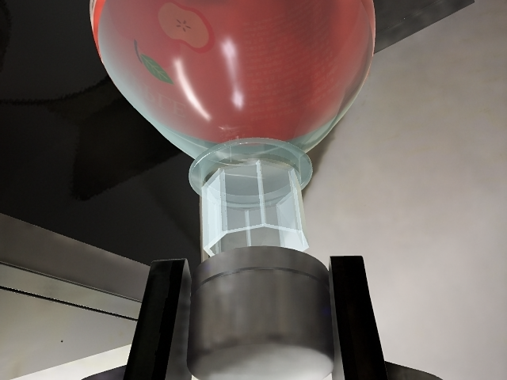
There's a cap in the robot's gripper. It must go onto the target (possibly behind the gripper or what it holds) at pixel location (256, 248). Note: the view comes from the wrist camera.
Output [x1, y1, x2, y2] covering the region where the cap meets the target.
[140, 100, 420, 380]
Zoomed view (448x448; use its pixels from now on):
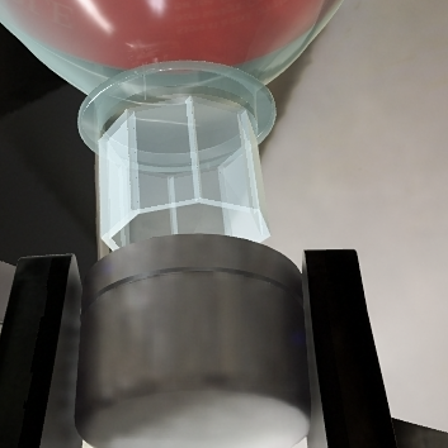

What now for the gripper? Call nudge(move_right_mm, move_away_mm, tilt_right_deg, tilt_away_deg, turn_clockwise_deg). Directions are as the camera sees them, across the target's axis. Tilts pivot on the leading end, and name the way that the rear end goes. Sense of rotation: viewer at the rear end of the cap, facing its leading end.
nudge(-0.3, 3.2, 3, 9, 0)
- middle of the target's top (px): (186, 237)
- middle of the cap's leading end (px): (193, 290)
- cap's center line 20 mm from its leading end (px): (196, 432)
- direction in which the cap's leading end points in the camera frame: [-0.01, -0.78, 0.63]
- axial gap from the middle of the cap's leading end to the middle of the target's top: 9.7 mm
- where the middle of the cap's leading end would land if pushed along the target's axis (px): (187, 228)
